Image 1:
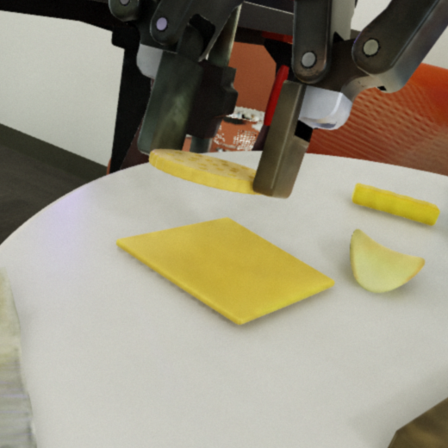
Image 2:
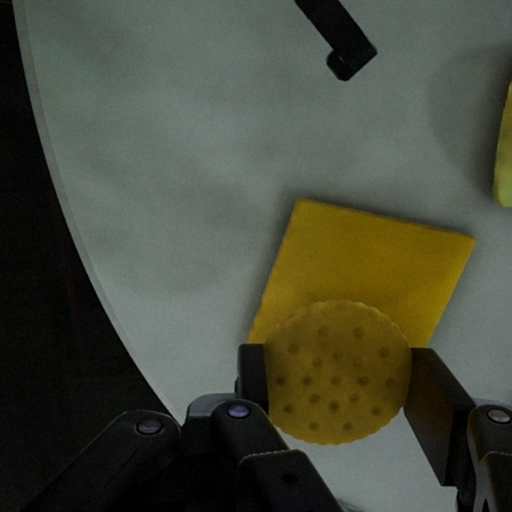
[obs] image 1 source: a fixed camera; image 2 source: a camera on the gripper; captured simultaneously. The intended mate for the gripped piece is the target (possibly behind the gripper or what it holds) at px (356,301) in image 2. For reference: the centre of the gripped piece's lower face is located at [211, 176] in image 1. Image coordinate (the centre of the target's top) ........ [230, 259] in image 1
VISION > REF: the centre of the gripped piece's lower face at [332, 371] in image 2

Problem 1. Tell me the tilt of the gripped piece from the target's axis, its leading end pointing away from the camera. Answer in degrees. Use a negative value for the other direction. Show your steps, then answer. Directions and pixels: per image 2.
If it were straight, the gripped piece would be seen about 41° from end-on
It's seen about 33° from end-on
Its back end leans 41 - 33 = 8° nearer to the camera, so its leading end points further from the camera
So: +8
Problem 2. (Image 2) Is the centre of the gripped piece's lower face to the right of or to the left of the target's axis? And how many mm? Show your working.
Leading end at [332, 371], target at [356, 301]
Gap along the axis ≈ 31.1 mm
Pushed straight on, it lands at [315, 313]
Its miss has a component of 42.8 px to the left
Scale that way ≈ 2.89 px/mm
Offset = 42.8 / 2.89 = 14.8 mm
So: 14.8 mm left
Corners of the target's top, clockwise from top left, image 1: [115, 237], [224, 216], [338, 281], [237, 324]
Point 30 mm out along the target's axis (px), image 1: [248, 189]
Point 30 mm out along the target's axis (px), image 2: [379, 355]
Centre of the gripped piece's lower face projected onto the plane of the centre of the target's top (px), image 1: [194, 249]
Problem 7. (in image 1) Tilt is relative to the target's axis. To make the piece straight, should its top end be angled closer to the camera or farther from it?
It should be angled closer to the camera.
